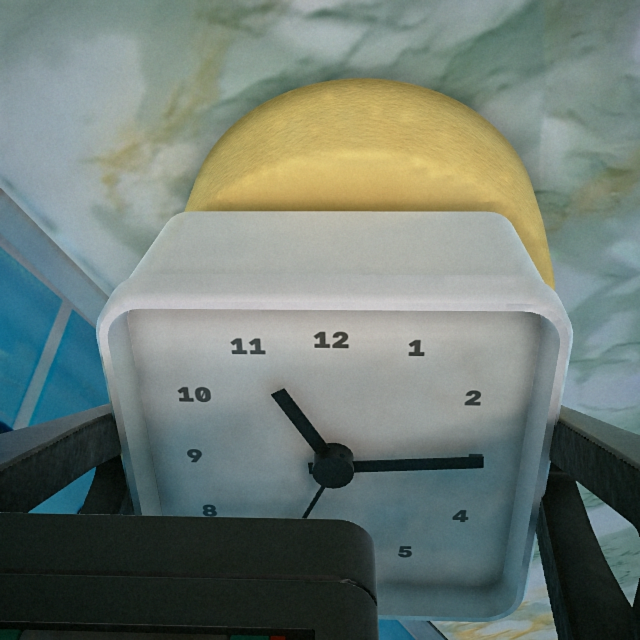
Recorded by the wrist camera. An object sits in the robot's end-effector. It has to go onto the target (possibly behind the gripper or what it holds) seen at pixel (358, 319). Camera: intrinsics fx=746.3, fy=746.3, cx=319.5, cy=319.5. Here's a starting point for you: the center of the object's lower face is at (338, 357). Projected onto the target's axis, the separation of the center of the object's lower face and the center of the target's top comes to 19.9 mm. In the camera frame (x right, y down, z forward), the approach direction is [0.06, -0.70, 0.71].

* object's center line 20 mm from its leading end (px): (336, 409)
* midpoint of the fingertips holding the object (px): (335, 428)
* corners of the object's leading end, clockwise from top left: (160, 208), (518, 209), (484, 479), (197, 474)
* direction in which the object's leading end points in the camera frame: [0.05, -0.52, 0.86]
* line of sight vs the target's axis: 45 deg
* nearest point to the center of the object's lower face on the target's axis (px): (356, 375)
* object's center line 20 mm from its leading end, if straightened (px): (334, 424)
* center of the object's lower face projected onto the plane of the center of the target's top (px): (341, 301)
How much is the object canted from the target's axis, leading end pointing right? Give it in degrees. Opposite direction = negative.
0
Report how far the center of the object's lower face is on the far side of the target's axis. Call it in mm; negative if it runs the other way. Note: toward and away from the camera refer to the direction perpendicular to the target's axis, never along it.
-6.3
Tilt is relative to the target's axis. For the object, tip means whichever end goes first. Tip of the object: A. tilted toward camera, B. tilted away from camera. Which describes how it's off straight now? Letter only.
B
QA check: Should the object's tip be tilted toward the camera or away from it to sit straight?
The tip should be tilted 14° toward the camera.
